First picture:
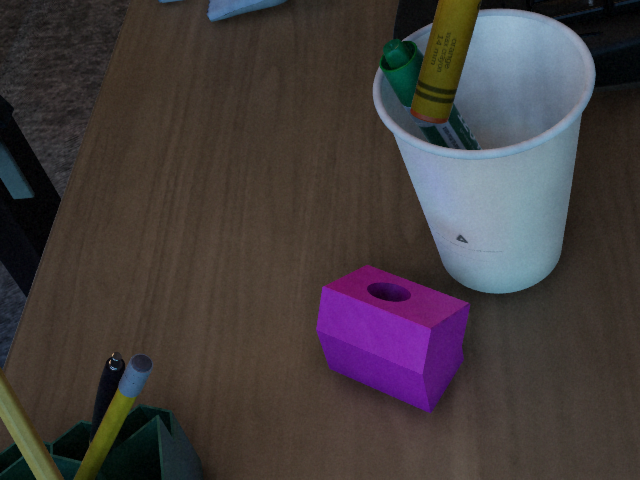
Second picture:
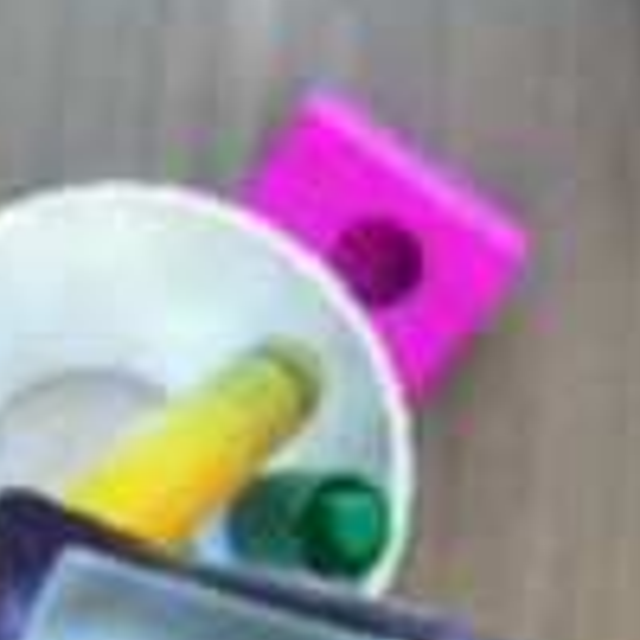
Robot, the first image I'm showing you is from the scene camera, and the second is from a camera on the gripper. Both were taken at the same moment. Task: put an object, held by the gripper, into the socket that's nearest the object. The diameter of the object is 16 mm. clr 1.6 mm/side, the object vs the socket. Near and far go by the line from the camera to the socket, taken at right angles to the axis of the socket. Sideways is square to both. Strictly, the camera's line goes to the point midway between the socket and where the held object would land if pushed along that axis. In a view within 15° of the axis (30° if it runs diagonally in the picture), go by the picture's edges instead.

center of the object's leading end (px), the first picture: (428, 116)
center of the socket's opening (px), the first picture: (389, 291)
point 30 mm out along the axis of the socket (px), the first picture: (400, 227)
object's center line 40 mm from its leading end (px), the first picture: (455, 19)
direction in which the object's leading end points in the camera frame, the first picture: [-0.21, 0.88, 0.42]
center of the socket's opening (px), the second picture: (375, 263)
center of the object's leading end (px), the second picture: (277, 382)
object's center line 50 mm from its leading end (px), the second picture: (170, 473)
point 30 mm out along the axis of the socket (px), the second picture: (350, 305)
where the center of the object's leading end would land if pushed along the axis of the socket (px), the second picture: (357, 257)
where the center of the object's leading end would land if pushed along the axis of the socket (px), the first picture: (397, 293)
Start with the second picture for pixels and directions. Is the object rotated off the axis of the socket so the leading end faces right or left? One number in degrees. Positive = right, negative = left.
6
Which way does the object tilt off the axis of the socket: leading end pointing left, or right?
right
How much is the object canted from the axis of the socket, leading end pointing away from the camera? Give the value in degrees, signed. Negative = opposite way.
1
